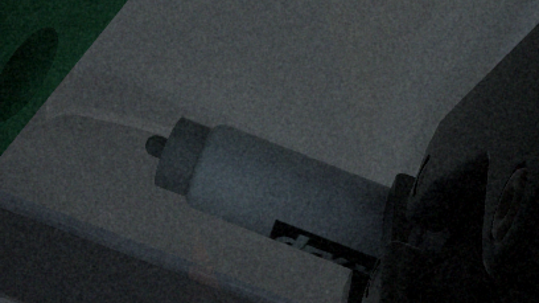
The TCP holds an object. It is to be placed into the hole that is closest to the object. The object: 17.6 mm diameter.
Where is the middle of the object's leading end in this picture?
(146, 142)

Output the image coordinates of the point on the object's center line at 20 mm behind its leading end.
(241, 178)

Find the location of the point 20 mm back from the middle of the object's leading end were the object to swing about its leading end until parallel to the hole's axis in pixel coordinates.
(235, 192)

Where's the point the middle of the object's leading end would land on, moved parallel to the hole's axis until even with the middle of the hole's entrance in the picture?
(31, 77)

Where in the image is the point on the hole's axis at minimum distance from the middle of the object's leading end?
(143, 140)

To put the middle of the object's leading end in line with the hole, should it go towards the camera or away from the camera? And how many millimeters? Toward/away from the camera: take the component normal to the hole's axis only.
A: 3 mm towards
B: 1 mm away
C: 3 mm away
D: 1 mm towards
A

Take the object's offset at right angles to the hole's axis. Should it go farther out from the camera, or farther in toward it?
Farther in toward the camera, 3 mm.

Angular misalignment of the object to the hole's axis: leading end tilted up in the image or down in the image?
Down

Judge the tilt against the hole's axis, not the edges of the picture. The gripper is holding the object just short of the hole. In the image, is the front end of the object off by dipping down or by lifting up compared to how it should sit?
down
